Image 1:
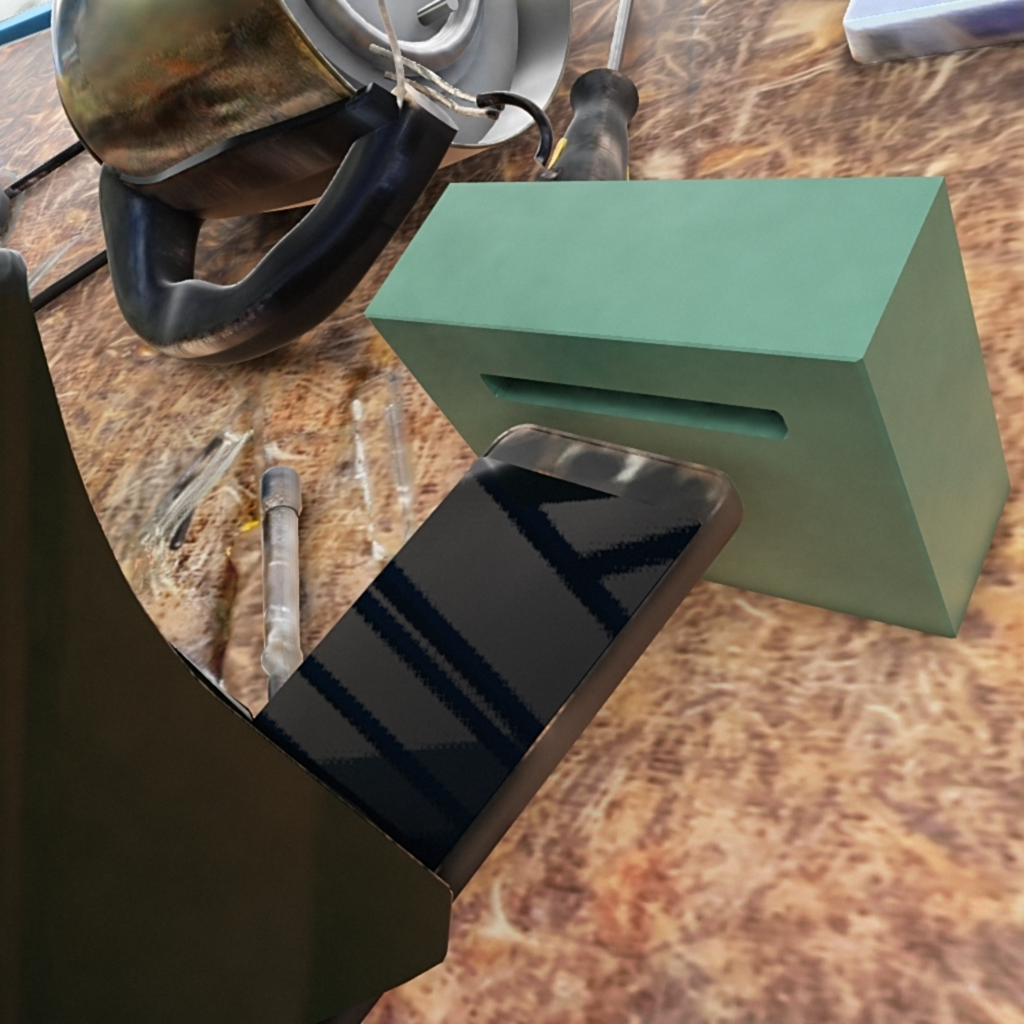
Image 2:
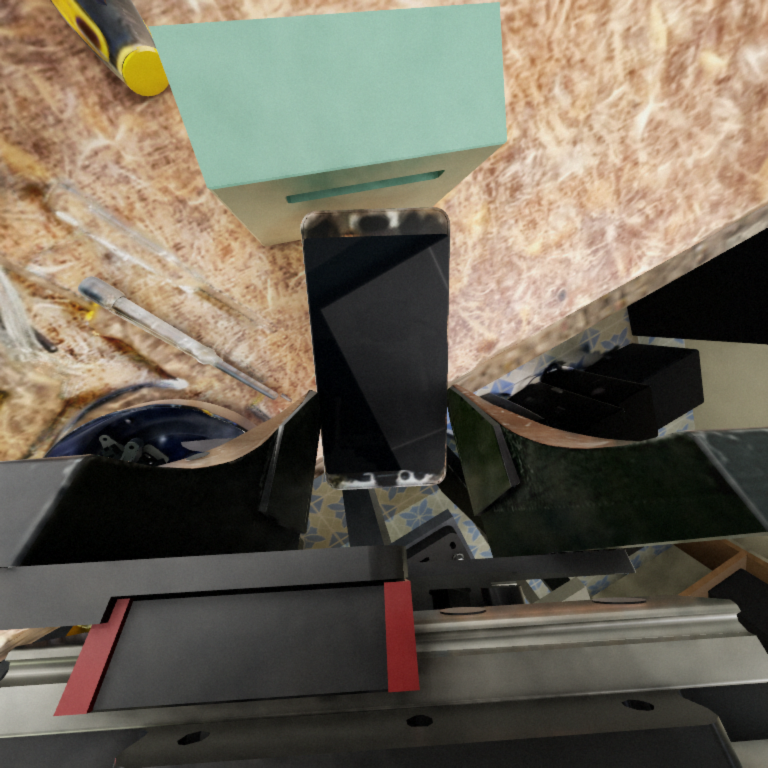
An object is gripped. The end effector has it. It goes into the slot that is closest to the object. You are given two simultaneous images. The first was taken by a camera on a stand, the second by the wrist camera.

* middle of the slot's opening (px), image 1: (622, 404)
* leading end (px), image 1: (624, 454)
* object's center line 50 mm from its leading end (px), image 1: (469, 643)
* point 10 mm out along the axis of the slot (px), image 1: (601, 443)
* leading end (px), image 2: (375, 210)
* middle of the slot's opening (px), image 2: (367, 186)
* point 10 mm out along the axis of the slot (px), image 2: (372, 211)
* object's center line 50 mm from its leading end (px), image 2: (379, 318)
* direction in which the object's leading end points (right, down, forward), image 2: [-0.04, -0.97, -0.23]
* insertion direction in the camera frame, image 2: [-0.21, -0.92, -0.32]
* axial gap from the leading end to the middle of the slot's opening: 8.6 mm
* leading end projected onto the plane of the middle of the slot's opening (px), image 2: (371, 190)
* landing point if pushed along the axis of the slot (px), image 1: (641, 420)
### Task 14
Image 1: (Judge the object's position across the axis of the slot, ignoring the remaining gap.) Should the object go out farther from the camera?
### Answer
No
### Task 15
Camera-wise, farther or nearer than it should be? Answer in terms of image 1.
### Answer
Farther
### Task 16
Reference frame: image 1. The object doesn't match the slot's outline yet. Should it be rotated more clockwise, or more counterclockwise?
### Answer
It should be rotated more clockwise.
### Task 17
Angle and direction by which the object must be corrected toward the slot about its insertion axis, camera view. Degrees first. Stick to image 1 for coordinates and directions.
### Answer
11° clockwise
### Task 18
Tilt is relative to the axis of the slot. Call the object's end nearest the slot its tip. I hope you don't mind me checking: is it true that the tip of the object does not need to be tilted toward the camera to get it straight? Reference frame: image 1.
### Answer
Yes
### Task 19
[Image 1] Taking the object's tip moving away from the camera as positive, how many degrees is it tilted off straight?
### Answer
-4°
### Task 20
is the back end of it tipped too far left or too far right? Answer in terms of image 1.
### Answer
left
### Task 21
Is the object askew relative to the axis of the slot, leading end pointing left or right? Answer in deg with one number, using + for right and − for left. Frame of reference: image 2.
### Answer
10
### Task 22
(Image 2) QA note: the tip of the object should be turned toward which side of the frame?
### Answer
Left
